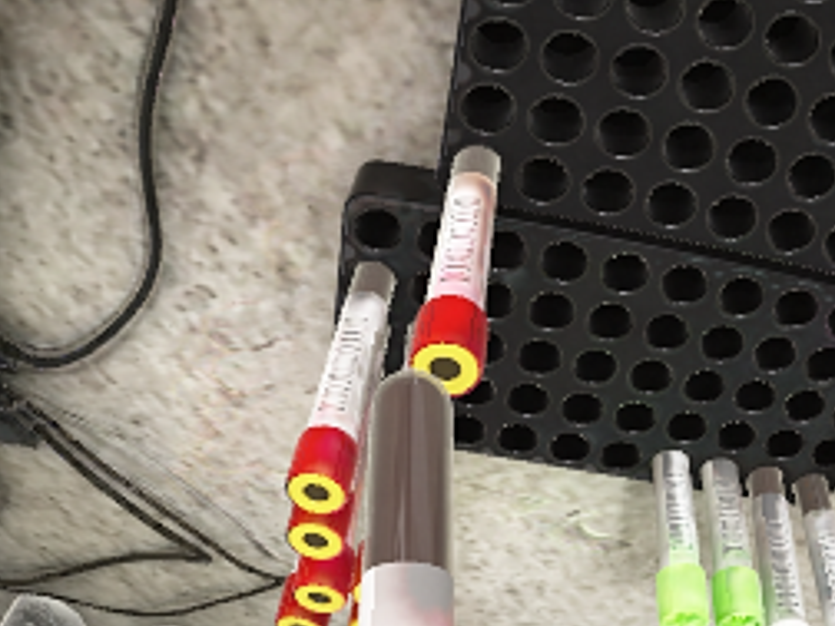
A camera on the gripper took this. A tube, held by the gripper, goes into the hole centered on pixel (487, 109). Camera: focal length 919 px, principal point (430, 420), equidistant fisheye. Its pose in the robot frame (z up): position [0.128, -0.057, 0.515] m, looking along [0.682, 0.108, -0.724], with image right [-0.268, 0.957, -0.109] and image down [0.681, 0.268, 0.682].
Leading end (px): (412, 378)
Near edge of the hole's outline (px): (491, 86)
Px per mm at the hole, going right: 3.9
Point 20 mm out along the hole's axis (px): (483, 142)
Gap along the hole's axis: 114.3 mm
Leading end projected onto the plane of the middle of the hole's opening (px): (468, 91)
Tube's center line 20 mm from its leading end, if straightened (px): (394, 470)
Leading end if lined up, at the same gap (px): (445, 403)
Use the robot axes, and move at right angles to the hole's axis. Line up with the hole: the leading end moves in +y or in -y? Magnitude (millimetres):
6.3 mm +y
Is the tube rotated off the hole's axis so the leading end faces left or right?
Left
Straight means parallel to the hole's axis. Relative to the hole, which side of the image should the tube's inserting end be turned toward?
Right
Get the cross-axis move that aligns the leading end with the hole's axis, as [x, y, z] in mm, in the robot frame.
[3.3, 6.3, 0.0]
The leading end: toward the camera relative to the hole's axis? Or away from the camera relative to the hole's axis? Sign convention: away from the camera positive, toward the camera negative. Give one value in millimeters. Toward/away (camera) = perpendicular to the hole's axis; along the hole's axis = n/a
-4.2
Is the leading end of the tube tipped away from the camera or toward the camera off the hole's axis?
Toward
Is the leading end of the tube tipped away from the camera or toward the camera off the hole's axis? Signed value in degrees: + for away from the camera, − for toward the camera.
-10
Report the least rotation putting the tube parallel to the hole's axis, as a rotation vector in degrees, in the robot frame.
[8, -9, 0]
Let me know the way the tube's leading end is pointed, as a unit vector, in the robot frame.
[-0.15, -0.15, -0.98]
